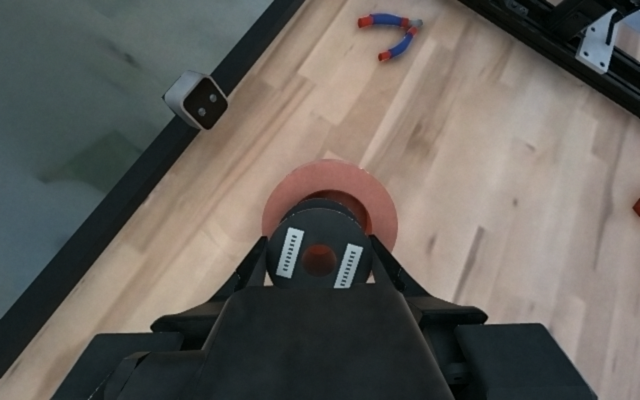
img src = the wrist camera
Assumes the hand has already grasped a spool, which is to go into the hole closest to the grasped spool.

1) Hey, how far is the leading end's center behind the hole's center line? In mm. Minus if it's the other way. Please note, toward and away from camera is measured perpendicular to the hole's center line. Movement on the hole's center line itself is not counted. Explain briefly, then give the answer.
Leading end at (319,241), hole at (329,230)
Gap along the axis ≈ 10.9 mm
Pushed straight in, it lands at (319,235)
Its miss has a component of 4.6 px away from the viewer
Scale that way ≈ 1.09 px/mm
Offset = 4.6 / 1.09 = 4.2 mm
So: 4.2
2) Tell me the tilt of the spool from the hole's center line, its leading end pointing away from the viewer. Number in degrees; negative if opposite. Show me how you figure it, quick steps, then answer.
Leading end at (319,241)
30 mm back along its center line: (319,256)
If it were straight, that would be at (319,259)
The difference has a component of 2.5 px toward the viewer
At about 1.31 px/mm, that's 2.5 / 1.31 = 1.9 mm
Its back end leans asin(1.9 / 30) = 4° that way, so its leading end points away from the viewer
So: 4
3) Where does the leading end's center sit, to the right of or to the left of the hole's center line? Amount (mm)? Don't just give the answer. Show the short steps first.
Leading end at (319,241), hole at (329,230)
Gap along the axis ≈ 10.9 mm
Pushed straight in, it lands at (319,235)
Its miss has a component of 10.2 px to the left
Scale that way ≈ 1.17 px/mm
Offset = 10.2 / 1.17 = 8.7 mm
So: 8.7 mm left
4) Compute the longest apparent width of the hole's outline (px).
85
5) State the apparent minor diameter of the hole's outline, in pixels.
79
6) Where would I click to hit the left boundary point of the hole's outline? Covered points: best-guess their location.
(287,232)
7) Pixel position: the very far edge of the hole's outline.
(330,268)
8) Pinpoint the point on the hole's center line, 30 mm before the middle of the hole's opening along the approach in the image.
(330,246)
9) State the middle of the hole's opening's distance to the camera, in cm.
20.4 cm
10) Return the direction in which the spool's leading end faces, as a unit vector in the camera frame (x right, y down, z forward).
[0.01, -0.19, 0.98]
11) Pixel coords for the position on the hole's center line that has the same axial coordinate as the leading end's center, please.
(330,236)
